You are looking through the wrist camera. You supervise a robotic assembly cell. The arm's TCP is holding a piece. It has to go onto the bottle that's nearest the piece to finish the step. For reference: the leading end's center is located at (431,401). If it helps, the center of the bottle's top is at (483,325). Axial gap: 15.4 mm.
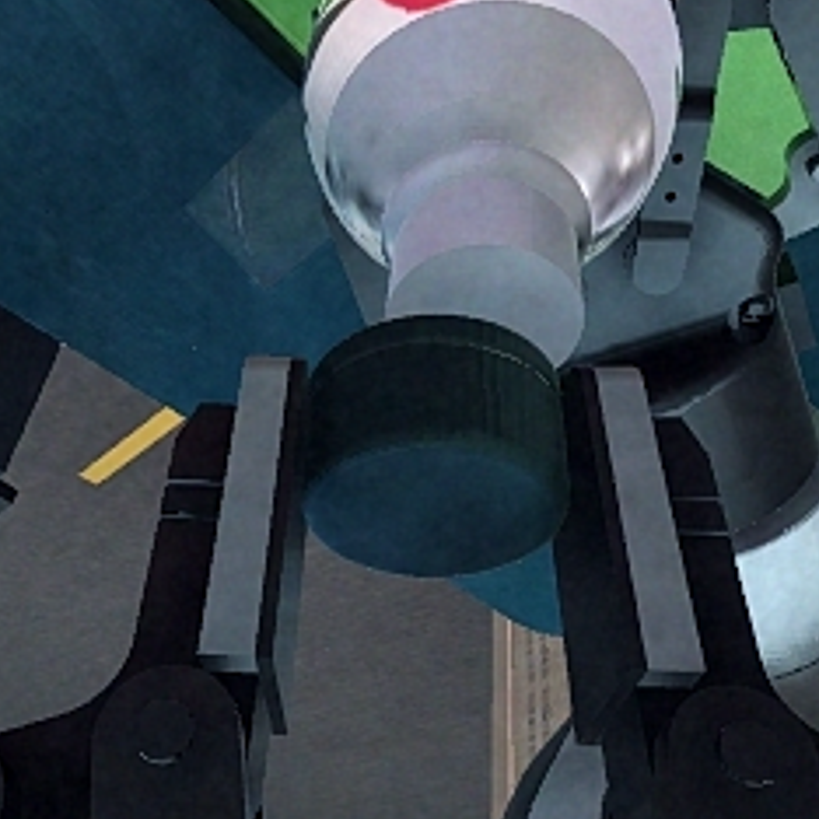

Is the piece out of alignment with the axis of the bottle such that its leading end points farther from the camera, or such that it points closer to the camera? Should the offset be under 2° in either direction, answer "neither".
Closer

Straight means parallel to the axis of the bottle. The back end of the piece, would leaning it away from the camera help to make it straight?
No

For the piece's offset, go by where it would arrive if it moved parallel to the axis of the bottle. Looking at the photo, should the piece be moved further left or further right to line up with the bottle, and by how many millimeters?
Further right, 6 mm

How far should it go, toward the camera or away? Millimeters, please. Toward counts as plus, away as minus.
-1 mm

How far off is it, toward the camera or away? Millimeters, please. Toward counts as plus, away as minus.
+1 mm

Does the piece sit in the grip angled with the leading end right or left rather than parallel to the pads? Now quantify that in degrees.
0°

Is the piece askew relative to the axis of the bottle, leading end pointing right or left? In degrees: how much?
4° left

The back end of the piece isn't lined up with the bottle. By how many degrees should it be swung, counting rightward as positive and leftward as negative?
-4°

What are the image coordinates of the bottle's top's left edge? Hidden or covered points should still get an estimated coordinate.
(384,323)

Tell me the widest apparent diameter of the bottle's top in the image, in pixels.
198

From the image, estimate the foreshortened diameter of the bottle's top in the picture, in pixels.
148

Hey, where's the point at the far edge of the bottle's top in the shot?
(478,393)

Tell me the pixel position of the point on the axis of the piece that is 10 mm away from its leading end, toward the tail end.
(433,466)

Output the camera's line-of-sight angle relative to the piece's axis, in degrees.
51

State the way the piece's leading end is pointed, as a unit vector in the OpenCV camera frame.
[0.03, -0.81, 0.58]

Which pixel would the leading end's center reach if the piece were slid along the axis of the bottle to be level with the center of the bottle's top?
(437,319)

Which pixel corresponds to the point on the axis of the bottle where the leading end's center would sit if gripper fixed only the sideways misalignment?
(481,408)

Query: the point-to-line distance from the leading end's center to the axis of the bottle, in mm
6

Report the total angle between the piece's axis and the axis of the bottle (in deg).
5
